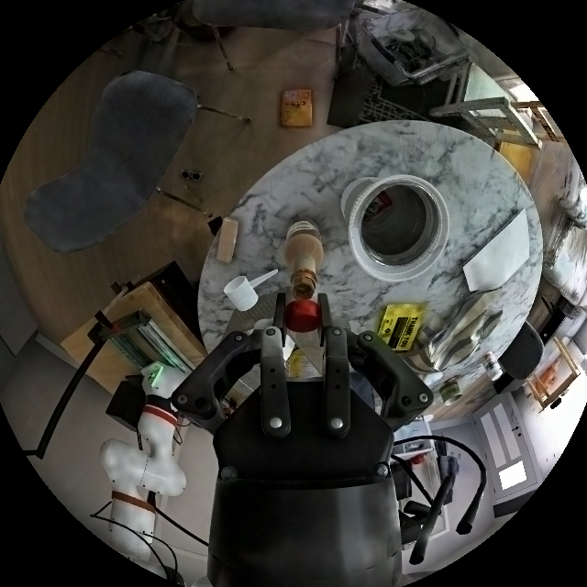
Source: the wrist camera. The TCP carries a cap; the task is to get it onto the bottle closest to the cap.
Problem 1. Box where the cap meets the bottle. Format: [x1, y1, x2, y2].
[250, 230, 350, 330]
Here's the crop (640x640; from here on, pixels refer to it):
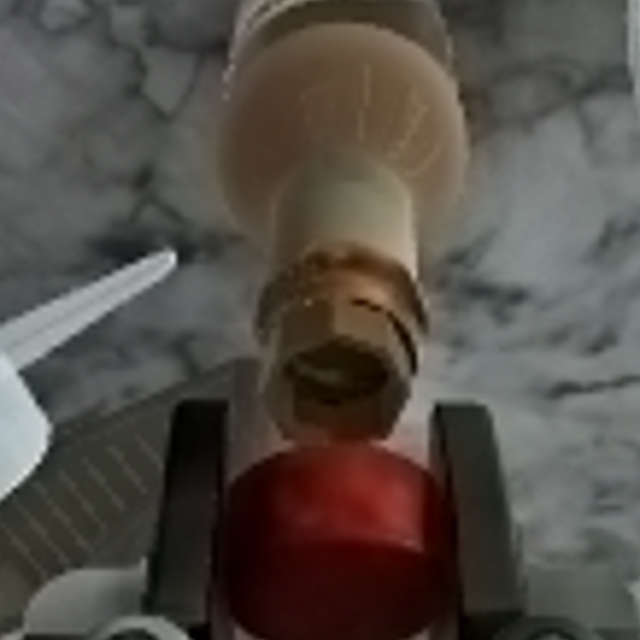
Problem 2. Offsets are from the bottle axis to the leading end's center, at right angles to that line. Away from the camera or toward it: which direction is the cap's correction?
Away from the camera.
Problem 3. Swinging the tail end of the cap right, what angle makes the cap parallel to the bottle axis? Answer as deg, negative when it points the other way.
0
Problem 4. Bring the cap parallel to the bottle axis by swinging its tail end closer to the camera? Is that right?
yes
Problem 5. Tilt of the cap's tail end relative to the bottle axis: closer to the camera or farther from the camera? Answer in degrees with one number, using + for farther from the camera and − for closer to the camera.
13
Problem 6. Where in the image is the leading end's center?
[331, 509]
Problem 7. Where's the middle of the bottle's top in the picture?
[334, 396]
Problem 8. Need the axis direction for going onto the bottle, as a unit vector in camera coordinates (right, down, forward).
[0.04, -0.58, 0.82]
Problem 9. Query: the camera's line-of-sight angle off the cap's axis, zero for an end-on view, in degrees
53 degrees
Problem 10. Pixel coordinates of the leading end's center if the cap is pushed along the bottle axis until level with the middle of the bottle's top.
[333, 339]
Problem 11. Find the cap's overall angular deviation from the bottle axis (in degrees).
13 degrees
